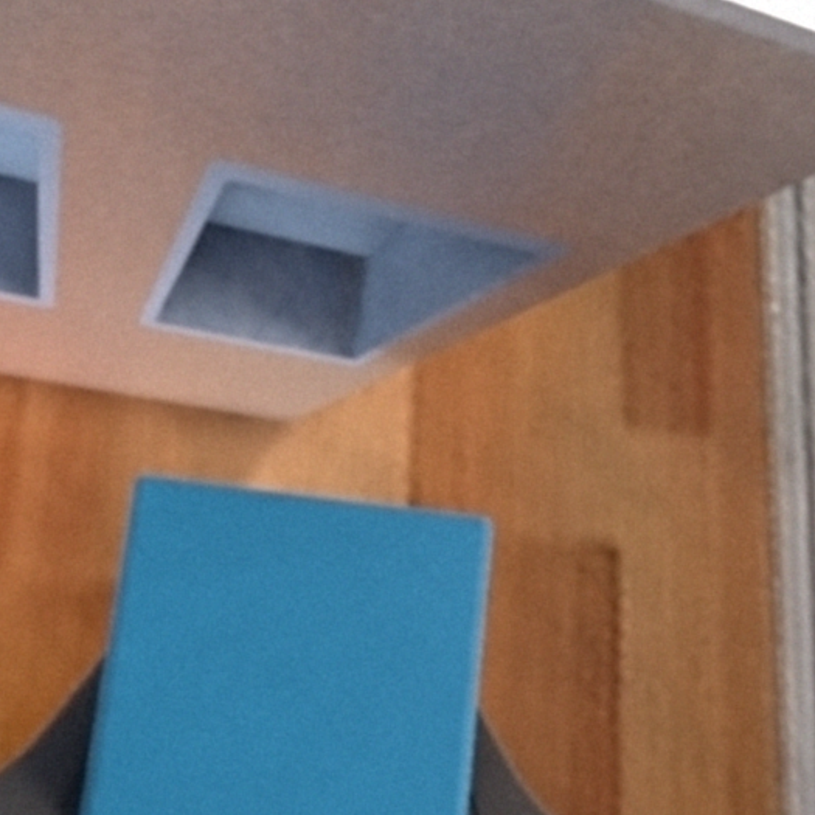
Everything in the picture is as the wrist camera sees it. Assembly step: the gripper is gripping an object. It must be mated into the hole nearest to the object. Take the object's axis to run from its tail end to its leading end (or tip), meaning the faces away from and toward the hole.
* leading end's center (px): [306, 511]
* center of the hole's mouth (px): [308, 294]
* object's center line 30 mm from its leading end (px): [271, 790]
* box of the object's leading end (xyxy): [133, 473, 495, 533]
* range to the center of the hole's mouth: 12.2 cm
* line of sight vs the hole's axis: 73 degrees
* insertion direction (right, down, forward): [0.12, -0.97, 0.19]
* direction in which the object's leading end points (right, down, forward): [0.12, -0.98, 0.18]
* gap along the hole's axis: 29 mm
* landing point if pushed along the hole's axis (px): [337, 273]
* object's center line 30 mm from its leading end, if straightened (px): [271, 790]

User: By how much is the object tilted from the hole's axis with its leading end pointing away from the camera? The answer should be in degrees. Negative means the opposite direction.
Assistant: -1

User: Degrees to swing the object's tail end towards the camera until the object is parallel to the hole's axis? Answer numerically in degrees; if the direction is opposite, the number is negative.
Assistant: 1

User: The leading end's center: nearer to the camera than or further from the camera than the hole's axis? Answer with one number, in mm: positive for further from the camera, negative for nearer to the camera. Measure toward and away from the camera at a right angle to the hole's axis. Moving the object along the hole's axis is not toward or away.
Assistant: -10

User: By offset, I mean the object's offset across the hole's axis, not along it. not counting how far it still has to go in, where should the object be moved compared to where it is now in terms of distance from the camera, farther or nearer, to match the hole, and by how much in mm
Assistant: farther, 10 mm

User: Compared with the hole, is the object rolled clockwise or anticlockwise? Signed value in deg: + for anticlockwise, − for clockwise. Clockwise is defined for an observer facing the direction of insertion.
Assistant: 14

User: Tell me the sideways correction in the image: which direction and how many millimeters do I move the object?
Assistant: Left, 3 mm

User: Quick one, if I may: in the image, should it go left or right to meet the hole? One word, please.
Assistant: left
